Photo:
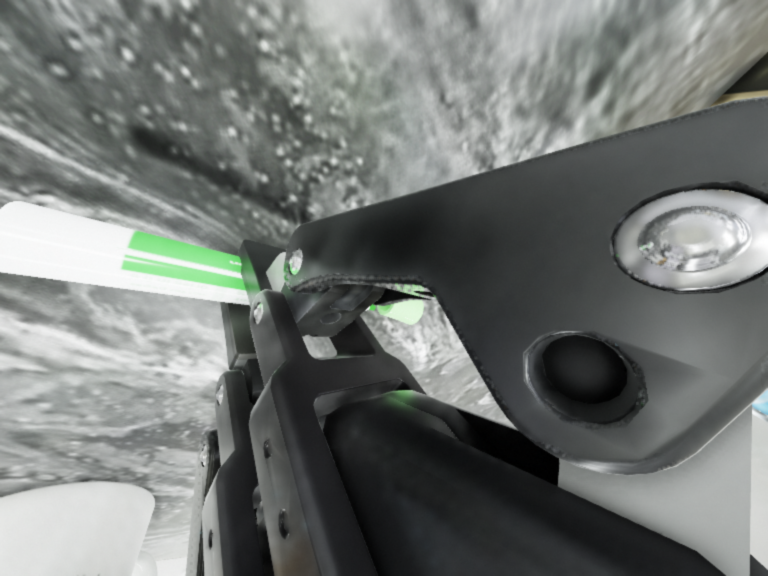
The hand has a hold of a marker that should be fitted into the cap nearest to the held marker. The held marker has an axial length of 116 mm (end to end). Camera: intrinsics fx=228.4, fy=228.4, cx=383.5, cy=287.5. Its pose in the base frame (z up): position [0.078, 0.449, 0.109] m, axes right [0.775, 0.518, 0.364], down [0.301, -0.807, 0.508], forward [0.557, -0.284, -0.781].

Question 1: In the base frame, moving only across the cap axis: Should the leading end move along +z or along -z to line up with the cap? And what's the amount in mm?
-z, 1 mm

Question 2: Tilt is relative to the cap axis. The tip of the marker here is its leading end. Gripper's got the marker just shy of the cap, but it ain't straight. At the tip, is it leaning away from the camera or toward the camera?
Away

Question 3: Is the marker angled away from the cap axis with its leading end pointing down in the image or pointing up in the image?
up

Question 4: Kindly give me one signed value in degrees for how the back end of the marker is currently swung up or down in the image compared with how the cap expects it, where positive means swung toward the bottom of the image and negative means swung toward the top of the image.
+5°

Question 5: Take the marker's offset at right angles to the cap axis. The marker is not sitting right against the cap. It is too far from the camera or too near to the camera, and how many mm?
Too far from the camera, by 2 mm.

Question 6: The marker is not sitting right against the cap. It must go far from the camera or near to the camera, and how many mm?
Near to the camera, by 2 mm.

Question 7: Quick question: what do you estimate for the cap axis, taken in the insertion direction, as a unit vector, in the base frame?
[1.00, 0.00, 0.01]

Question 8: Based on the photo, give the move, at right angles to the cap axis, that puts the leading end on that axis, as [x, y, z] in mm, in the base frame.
[0.0, 5.9, -1.0]

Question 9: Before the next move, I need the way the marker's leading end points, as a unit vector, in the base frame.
[0.98, 0.01, -0.18]

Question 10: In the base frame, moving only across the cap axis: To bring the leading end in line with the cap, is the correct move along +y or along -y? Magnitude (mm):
+y, 6 mm

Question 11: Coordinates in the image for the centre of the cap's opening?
(385, 300)

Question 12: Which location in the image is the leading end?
(373, 307)

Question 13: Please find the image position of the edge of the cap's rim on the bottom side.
(382, 311)

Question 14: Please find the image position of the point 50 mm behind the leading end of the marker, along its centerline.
(287, 290)

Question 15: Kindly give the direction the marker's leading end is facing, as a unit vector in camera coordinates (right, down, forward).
[0.70, 0.20, 0.69]

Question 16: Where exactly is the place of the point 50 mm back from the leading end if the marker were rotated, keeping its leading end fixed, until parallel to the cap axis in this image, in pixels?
(285, 278)

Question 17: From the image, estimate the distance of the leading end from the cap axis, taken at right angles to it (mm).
6 mm
